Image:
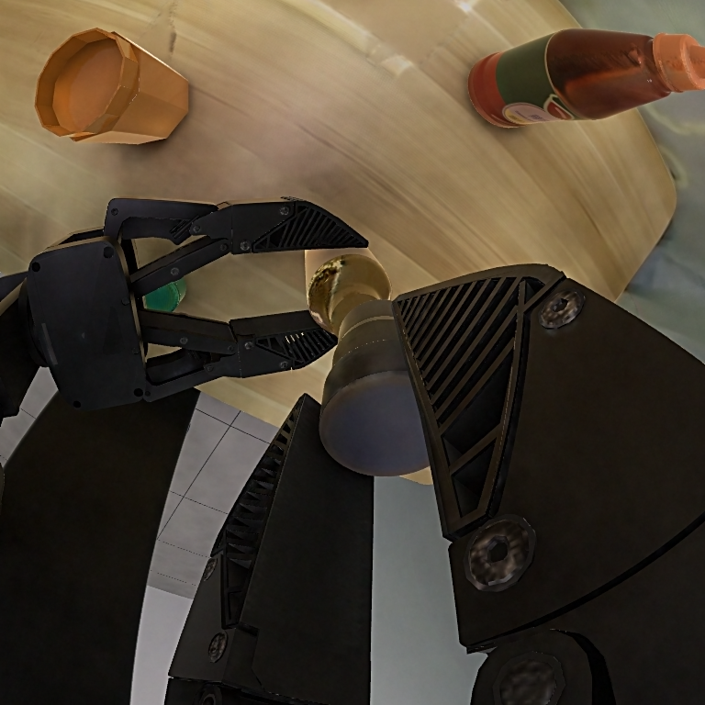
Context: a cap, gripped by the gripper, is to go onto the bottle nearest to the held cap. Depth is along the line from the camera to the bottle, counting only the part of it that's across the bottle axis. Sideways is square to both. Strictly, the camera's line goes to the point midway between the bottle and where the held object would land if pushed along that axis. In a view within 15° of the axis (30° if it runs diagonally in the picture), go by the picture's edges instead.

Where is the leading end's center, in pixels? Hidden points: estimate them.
x=379, y=336

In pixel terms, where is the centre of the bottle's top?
x=359, y=320

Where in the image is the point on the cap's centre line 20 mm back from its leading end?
x=384, y=370

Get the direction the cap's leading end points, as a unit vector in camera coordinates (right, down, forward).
[-0.01, -0.51, 0.86]

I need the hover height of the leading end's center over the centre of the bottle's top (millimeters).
38.7 mm

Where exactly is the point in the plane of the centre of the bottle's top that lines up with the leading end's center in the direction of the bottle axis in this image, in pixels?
x=360, y=294

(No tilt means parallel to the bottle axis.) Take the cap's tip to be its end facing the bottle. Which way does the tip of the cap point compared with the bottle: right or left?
Right

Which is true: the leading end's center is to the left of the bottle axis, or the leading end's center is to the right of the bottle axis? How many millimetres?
right, 4.9 mm

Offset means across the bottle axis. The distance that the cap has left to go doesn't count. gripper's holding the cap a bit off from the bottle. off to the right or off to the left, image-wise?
to the right

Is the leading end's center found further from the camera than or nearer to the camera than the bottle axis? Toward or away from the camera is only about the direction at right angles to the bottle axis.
nearer

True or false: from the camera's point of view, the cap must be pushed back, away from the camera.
True
